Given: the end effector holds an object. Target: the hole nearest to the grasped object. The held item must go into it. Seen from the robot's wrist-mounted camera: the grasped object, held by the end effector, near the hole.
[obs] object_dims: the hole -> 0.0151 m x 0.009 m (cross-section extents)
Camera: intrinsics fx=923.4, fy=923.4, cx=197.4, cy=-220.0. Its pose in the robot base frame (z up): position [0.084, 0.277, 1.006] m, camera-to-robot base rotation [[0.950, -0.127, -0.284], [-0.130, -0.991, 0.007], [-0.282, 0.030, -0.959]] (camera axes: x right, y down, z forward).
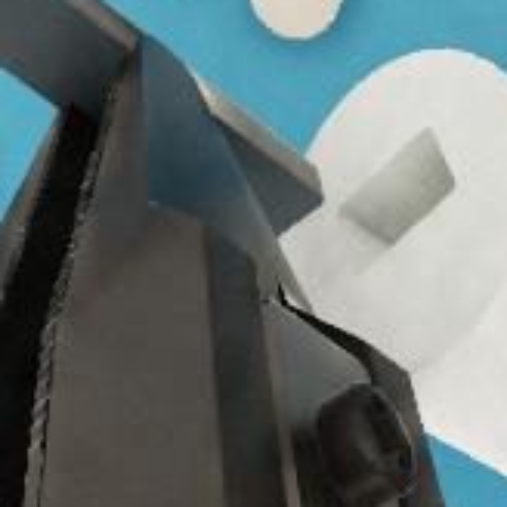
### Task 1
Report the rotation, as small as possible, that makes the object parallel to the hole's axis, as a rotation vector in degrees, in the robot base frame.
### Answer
[1, -3, 5]

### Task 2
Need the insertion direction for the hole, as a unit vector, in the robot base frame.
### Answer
[0.56, -0.67, -0.48]

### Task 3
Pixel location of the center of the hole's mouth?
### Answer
[393, 199]

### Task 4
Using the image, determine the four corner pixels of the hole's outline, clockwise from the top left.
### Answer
[334, 210], [429, 123], [458, 186], [355, 279]

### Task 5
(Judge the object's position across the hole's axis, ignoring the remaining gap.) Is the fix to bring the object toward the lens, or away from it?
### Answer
Toward the lens, 4.7 mm.

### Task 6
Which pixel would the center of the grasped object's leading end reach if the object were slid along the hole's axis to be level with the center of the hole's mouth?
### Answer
[339, 242]

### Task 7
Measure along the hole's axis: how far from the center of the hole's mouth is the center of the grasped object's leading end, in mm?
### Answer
7.4 mm

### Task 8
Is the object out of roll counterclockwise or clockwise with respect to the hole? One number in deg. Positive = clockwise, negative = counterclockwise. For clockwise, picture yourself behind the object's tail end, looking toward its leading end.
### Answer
4

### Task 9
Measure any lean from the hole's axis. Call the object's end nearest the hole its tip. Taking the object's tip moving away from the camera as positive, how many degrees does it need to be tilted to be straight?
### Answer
-3°

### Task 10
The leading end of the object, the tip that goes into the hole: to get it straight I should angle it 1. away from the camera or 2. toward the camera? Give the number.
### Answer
2

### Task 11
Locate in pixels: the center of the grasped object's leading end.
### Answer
[290, 212]

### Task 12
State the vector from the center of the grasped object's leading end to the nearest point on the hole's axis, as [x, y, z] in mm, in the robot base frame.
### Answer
[6.4, 5.0, 0.5]

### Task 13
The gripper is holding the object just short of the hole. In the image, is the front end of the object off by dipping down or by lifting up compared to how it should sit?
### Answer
down

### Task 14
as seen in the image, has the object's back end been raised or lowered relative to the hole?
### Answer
it's been raised.

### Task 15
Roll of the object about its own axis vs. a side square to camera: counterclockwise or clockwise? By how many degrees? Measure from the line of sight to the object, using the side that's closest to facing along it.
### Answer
clockwise, 34°
